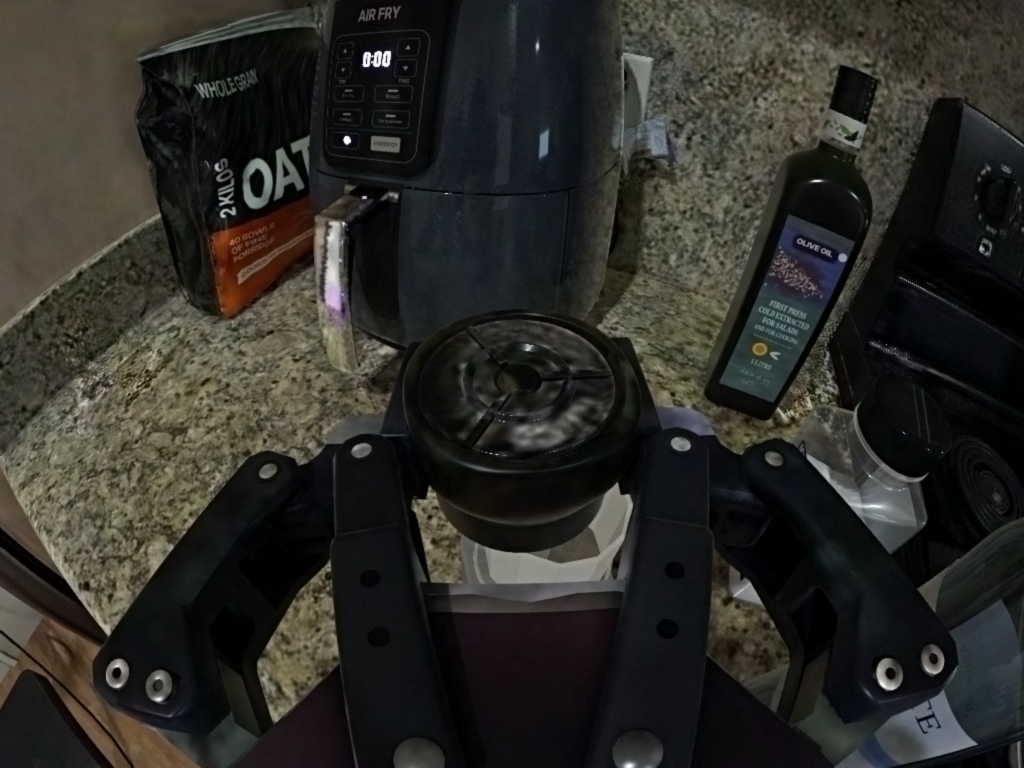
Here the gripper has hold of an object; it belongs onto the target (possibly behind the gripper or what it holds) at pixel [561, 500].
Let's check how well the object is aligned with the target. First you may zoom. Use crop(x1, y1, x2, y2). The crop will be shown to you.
crop(370, 350, 710, 690)
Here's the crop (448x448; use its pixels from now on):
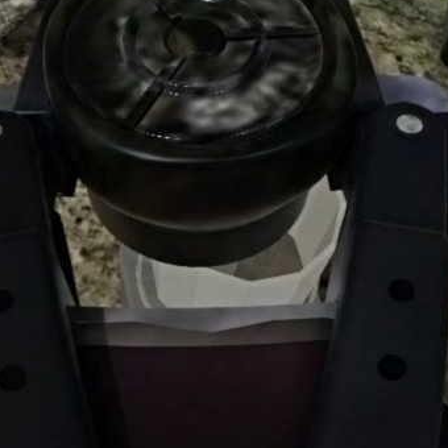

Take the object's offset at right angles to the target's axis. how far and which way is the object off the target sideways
12.5 mm left

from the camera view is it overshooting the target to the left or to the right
to the left

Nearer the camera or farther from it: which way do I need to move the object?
Nearer the camera.

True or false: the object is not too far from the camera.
False

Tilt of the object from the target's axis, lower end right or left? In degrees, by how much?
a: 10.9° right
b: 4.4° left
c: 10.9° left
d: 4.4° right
d

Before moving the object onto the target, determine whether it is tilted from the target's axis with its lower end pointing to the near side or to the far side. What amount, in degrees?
1.4° to the far side
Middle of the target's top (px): (252, 197)
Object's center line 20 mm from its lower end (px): (196, 108)
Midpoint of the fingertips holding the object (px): (197, 21)
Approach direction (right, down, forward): [-0.06, 0.71, 0.70]
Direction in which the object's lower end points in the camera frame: [0.02, 0.71, 0.70]
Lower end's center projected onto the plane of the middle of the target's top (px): (195, 180)
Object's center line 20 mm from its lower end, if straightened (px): (205, 108)
